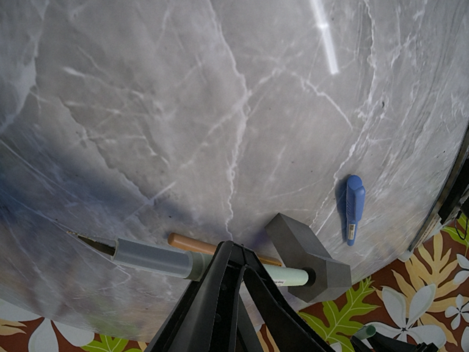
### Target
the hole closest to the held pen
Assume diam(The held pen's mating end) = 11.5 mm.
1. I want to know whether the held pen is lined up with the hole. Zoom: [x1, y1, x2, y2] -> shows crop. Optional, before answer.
[260, 230, 360, 330]
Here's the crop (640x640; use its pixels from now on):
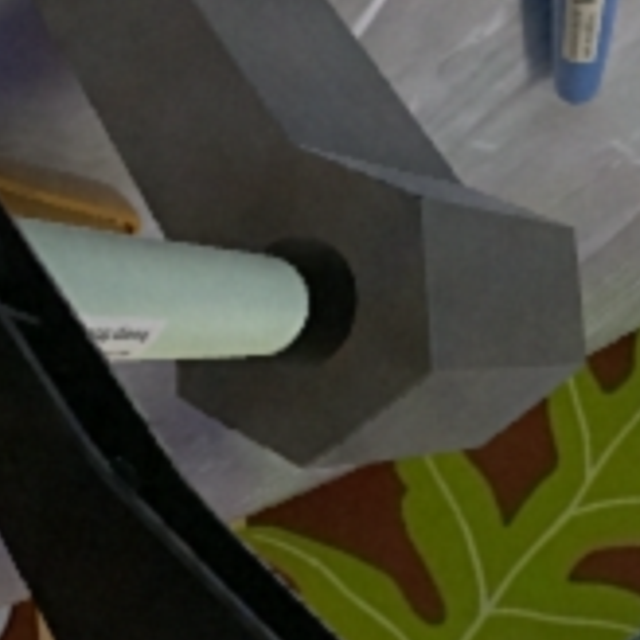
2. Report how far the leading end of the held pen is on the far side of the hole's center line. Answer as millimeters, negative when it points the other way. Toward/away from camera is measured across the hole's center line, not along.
-2
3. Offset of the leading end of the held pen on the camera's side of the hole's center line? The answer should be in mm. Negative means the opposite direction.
2
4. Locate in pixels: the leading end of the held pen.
(273, 305)
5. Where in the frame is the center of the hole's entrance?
(295, 303)
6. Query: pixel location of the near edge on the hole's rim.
(357, 308)
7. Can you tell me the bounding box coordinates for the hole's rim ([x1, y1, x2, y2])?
[235, 235, 356, 371]
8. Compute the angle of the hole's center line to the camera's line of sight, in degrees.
29.2°
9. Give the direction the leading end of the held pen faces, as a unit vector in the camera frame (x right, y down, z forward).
[0.75, 0.35, 0.56]
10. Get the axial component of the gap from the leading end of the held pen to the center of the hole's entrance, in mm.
8 mm
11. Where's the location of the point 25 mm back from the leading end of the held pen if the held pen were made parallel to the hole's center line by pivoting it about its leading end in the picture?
(126, 292)
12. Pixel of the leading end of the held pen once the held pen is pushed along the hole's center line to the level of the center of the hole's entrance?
(312, 308)
